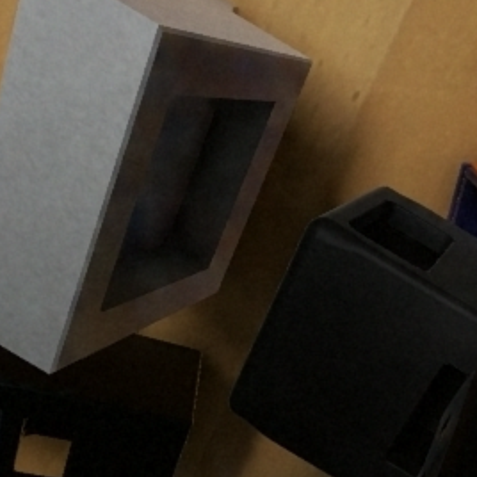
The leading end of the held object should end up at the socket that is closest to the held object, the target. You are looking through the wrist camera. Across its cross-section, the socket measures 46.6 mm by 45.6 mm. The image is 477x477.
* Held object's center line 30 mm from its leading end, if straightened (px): (426, 360)
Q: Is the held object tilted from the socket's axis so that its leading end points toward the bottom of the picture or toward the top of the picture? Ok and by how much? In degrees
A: 0 deg
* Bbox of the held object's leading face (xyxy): [219, 181, 378, 408]
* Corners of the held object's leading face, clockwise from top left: (307, 214), (378, 181), (302, 335), (219, 408)
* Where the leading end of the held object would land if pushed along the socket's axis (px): (174, 209)
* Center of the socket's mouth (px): (194, 199)
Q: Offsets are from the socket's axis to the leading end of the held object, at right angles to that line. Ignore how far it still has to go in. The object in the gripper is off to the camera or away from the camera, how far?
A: To the camera, 6.0 mm.
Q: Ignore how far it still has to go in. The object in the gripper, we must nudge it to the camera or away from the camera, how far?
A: Away from the camera, 6.0 mm.
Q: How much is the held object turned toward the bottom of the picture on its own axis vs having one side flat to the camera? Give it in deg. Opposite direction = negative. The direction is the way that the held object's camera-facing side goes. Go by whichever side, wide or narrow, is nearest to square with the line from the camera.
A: 25
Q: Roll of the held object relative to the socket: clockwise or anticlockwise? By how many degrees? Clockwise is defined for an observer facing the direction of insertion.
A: Anticlockwise, 2 deg
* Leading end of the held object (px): (304, 287)
